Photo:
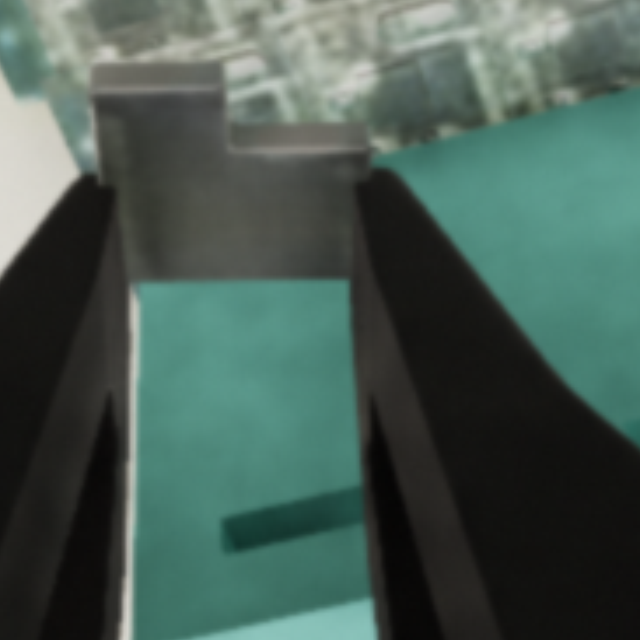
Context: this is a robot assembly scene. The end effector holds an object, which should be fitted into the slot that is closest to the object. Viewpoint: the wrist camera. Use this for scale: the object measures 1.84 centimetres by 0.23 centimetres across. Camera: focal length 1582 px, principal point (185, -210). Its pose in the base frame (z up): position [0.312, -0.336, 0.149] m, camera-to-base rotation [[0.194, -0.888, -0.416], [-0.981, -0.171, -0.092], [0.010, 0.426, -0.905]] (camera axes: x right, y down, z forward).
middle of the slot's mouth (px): (338, 509)
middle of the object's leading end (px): (239, 270)
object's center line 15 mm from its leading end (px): (232, 128)
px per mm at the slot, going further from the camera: 10.3
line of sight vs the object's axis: 37°
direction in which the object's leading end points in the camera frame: [0.05, 0.80, 0.59]
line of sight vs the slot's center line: 41°
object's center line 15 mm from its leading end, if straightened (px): (174, 107)
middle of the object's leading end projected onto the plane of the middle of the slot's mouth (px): (342, 527)
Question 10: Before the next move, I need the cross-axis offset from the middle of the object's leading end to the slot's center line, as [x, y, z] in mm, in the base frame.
[0.0, 0.1, -1.7]
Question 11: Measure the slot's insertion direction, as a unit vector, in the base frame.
[-0.87, -0.49, 0.00]
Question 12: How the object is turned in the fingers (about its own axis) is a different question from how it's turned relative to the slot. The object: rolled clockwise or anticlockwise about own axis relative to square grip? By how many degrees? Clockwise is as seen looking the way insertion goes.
0°
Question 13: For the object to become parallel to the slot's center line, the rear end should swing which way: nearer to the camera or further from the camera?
further
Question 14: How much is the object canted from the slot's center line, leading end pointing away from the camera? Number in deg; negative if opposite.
14
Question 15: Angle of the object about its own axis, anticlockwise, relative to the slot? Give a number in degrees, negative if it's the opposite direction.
-4
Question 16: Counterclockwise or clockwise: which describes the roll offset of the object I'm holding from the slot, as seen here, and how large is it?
Clockwise, 4°.
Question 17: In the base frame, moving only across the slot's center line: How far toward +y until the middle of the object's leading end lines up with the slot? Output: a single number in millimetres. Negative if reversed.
0
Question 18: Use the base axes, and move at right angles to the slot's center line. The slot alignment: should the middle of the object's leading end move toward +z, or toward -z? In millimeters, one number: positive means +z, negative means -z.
-2
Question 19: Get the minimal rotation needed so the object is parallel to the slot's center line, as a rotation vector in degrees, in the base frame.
[-5, 10, 15]
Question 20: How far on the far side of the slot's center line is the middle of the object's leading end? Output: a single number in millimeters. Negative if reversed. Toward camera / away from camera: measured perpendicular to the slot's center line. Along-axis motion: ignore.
-2
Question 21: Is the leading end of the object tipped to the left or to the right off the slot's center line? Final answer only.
left
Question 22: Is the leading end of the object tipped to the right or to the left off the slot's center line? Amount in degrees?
12° left
